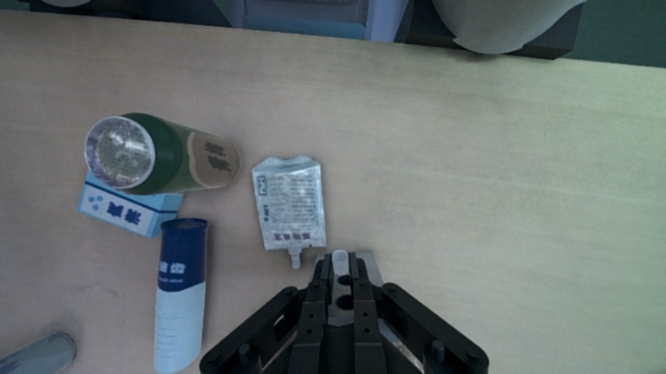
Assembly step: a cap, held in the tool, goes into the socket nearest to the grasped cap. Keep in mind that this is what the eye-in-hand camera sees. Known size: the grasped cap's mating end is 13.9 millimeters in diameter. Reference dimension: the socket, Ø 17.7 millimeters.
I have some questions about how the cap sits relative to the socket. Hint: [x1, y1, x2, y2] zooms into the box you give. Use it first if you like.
[280, 220, 380, 320]
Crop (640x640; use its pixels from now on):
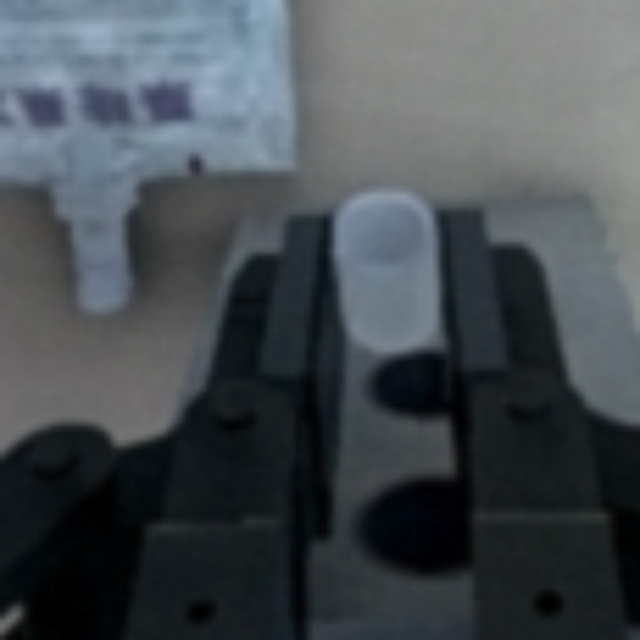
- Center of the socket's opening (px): (432, 383)
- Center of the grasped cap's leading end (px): (391, 317)
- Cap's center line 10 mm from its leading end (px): (386, 268)
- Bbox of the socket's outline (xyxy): [371, 352, 493, 417]
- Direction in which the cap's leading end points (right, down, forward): [0.08, 0.88, 0.46]
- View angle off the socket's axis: 61 degrees
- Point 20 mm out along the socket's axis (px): (423, 252)
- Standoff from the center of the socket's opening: 13.6 mm
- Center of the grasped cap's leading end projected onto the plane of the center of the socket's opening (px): (398, 409)

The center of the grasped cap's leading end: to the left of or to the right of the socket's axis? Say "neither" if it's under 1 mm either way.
Left

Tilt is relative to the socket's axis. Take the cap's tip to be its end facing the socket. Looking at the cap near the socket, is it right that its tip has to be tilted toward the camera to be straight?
Yes

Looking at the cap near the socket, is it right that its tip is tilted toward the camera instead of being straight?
No

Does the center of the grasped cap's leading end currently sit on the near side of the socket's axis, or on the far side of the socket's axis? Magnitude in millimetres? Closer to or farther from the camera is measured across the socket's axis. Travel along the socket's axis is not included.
6.4 mm to the near side

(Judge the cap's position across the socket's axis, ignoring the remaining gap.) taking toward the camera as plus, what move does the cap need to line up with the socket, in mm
-6.4 mm
